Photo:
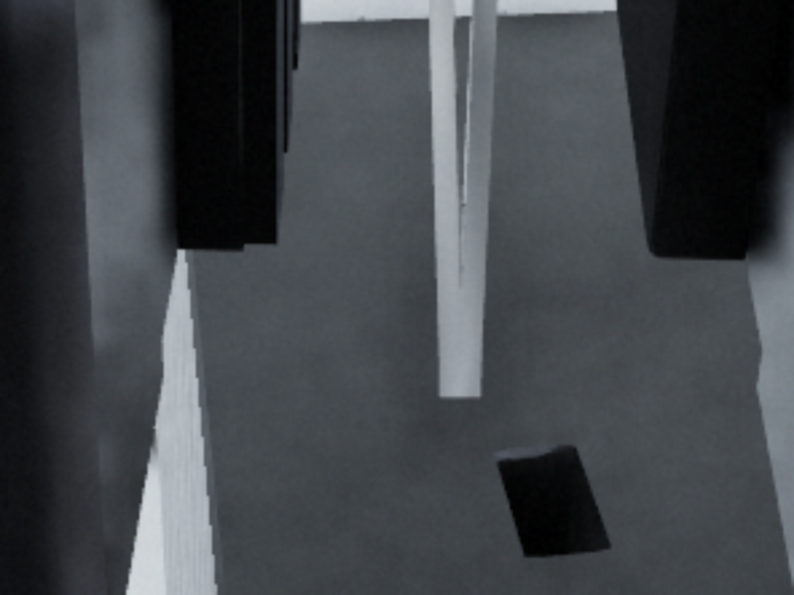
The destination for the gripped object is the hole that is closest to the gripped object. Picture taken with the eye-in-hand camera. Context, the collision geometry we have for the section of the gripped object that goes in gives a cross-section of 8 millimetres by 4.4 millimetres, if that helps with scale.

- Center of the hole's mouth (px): [550, 498]
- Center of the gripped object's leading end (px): [460, 368]
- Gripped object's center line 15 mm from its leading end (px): [461, 150]
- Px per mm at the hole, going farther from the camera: 12.1
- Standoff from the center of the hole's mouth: 3.2 mm
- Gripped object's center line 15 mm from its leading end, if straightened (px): [476, 162]
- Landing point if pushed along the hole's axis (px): [456, 411]

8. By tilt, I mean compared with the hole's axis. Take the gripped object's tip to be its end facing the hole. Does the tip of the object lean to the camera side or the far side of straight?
It leans to the camera side, by 5°.

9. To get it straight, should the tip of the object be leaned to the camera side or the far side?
Lean it 5° to the far side.

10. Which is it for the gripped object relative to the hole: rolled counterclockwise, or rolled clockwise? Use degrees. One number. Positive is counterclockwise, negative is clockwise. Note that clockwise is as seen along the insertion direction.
-12

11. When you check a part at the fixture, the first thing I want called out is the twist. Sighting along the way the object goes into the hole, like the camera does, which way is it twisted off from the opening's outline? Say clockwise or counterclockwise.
clockwise

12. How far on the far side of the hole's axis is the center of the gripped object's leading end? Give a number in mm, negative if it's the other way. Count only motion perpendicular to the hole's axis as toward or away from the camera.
6.7

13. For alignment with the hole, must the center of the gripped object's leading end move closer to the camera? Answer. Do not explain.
Yes

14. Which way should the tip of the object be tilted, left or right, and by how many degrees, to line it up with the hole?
Left, 4 degrees

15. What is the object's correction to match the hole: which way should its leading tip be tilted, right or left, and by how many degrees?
Left, 4 degrees
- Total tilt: 6 degrees
